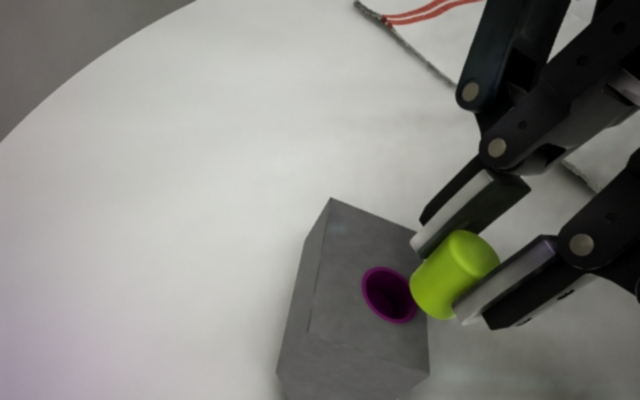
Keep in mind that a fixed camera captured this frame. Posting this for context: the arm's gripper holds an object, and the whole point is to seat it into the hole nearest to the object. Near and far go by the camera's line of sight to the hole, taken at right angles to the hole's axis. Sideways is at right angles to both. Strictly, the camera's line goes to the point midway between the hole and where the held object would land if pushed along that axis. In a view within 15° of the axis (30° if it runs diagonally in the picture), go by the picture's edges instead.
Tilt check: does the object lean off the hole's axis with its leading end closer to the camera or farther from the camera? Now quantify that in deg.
Closer, 1.0°
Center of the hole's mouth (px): (389, 293)
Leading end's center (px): (433, 294)
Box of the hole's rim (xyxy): [365, 270, 413, 319]
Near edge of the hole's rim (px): (374, 307)
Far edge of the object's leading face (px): (445, 281)
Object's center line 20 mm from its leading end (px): (469, 261)
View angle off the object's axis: 49.4°
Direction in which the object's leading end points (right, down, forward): [-0.39, 0.66, 0.65]
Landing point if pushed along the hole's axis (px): (404, 321)
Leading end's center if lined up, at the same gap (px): (416, 265)
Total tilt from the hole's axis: 1.0°
